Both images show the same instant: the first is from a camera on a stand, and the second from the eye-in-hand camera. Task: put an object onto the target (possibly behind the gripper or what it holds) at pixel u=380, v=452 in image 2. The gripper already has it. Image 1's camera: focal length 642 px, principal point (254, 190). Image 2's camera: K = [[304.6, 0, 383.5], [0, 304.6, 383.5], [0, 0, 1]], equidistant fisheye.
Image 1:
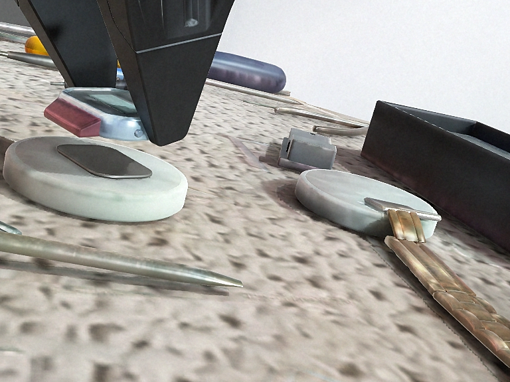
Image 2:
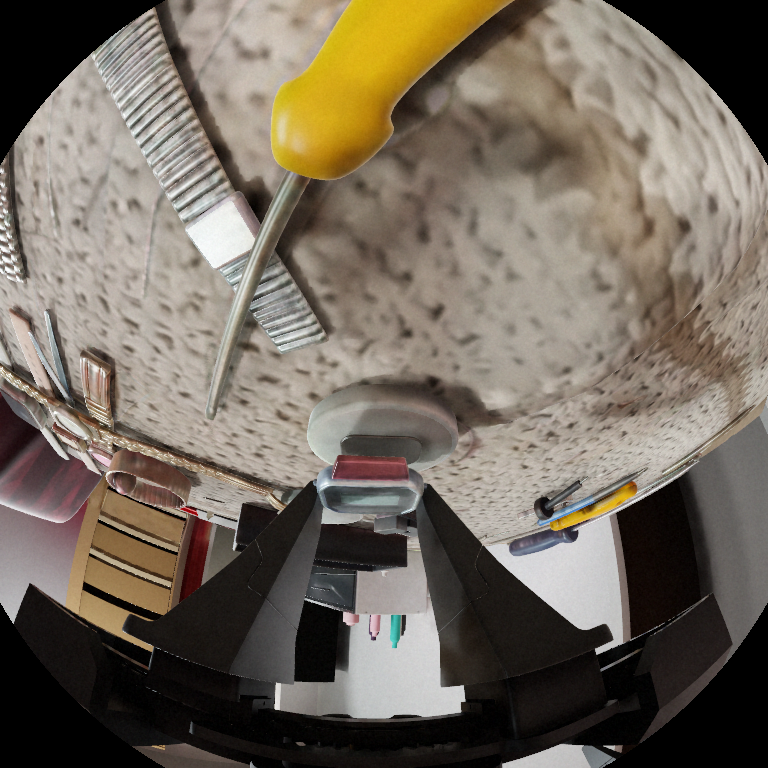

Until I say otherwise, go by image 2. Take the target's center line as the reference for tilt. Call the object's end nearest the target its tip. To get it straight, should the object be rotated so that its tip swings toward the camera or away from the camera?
Toward the camera

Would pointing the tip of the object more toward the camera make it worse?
No

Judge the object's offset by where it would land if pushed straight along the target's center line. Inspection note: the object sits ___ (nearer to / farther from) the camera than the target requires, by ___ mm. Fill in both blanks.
Nearer to, 1 mm

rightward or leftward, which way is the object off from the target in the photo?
leftward

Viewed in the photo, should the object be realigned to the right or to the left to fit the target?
Right

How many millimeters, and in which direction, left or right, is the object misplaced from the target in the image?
4 mm, left
